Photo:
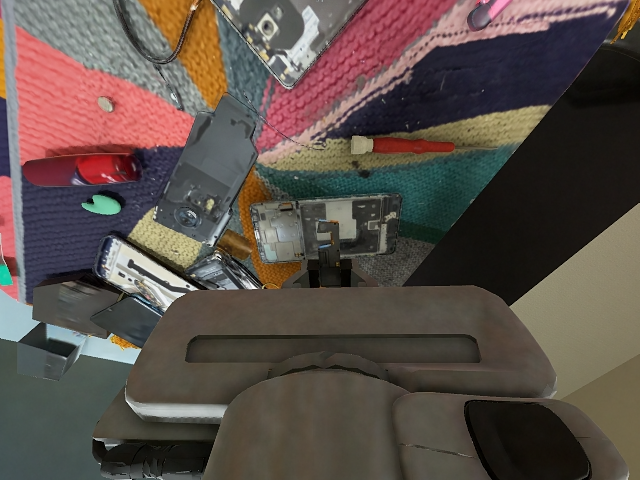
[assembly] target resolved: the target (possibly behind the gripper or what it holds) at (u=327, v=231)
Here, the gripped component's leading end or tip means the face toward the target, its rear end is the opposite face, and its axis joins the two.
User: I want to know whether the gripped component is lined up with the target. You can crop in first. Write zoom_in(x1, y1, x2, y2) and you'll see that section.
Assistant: zoom_in(170, 70, 430, 330)
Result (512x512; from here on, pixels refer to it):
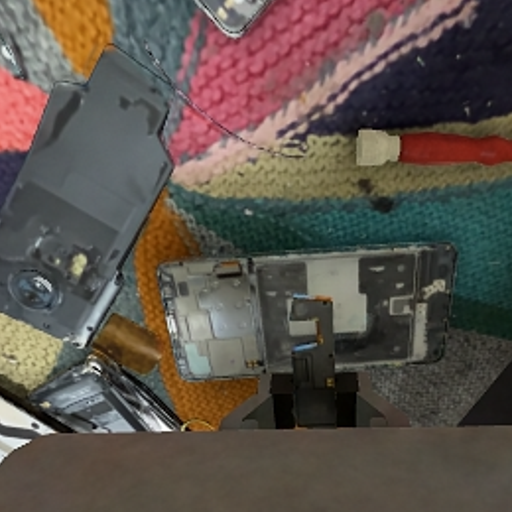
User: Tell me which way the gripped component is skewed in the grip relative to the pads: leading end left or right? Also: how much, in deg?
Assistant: Hard to tell from this view: somewhere between 39° left and 25° right. A closer look or another angle would help.
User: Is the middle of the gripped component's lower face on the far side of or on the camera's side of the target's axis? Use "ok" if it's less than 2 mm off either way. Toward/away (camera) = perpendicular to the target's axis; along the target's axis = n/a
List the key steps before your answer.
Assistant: Leading end at (314, 365), target at (309, 317)
Gap along the axis ≈ 63.0 mm
Pushed straight on, it lands at (306, 296)
Its miss has a component of 21.2 px towards the camera
Scale that way ≈ 1.65 px/mm
Offset = 21.2 / 1.65 = 12.8 mm
So: Camera's side
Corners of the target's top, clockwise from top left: (152, 260), (460, 241), (444, 366), (179, 383)
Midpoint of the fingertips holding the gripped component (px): (315, 383)
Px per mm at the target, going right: 1.9
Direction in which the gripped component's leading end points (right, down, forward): [0.03, -0.52, 0.86]
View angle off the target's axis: 30°
